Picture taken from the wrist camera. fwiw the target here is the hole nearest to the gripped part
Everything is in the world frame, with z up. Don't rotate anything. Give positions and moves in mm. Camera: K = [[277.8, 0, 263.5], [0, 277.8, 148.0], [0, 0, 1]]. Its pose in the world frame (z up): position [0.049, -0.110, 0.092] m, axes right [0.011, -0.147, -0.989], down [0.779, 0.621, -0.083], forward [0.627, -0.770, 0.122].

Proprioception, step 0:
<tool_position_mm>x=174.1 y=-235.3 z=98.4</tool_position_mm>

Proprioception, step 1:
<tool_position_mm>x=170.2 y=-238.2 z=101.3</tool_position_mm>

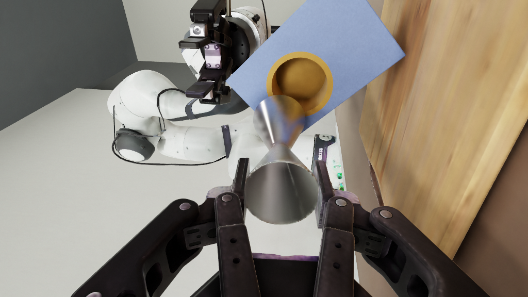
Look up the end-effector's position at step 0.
x=174.1 y=-235.3 z=98.4
